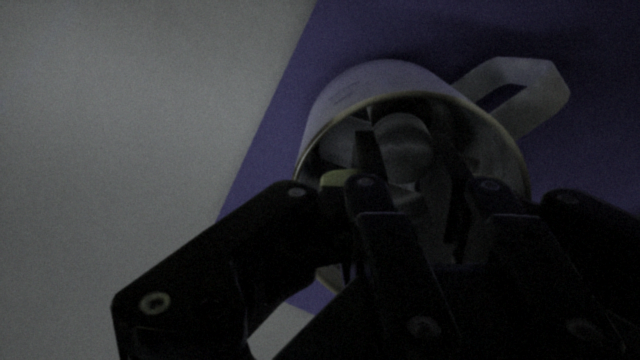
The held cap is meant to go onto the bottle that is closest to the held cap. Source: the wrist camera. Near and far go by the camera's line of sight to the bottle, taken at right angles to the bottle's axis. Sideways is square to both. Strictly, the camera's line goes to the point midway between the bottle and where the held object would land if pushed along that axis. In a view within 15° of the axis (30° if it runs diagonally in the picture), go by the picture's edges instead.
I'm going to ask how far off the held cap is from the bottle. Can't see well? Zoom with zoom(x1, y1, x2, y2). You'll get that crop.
zoom(320, 70, 450, 200)
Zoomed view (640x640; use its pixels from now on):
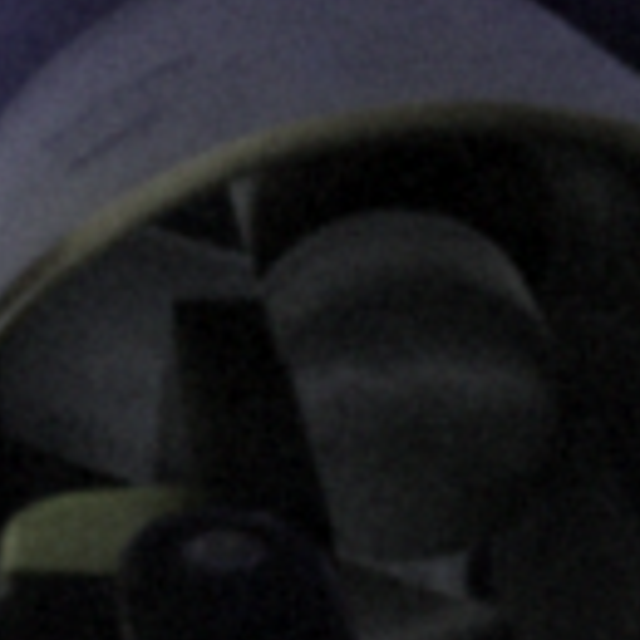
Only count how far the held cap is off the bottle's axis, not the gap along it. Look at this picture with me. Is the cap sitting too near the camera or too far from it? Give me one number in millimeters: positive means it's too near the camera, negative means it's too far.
-2.7 mm
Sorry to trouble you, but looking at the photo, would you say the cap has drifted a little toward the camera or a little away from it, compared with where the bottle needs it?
away
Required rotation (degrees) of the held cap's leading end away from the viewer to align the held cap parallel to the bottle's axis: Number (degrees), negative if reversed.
+9
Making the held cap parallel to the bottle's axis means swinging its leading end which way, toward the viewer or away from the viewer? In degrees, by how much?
9° away
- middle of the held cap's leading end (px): [385, 349]
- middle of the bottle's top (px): [418, 258]
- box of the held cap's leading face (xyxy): [236, 209, 534, 481]
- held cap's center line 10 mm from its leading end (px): [407, 408]
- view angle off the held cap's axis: 25°
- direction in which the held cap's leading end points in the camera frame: [-0.01, -0.47, 0.88]
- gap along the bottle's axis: 8.3 mm
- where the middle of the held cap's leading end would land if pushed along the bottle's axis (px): [372, 320]
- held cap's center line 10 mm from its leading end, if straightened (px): [401, 387]
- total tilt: 9°
